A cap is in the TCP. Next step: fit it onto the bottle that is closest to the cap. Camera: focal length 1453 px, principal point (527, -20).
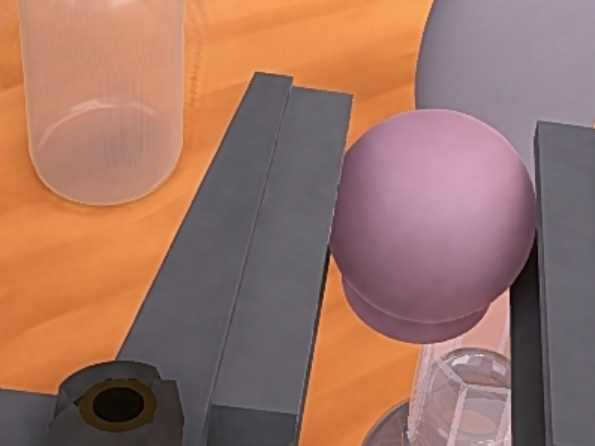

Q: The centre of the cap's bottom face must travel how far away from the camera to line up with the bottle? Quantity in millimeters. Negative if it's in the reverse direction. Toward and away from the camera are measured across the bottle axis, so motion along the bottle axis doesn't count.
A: 3.7
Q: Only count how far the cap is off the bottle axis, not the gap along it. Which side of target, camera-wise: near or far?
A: Near.
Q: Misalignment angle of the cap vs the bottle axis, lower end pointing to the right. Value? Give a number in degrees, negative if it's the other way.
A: -1
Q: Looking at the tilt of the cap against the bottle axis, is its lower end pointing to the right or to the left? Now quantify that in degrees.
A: 1° left
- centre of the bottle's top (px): (490, 338)
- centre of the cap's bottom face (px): (418, 280)
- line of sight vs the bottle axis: 36°
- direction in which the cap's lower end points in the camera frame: [-0.17, 0.74, 0.65]
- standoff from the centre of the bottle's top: 13.6 mm
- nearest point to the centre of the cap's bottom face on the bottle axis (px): (506, 276)
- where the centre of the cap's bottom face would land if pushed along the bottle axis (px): (406, 343)
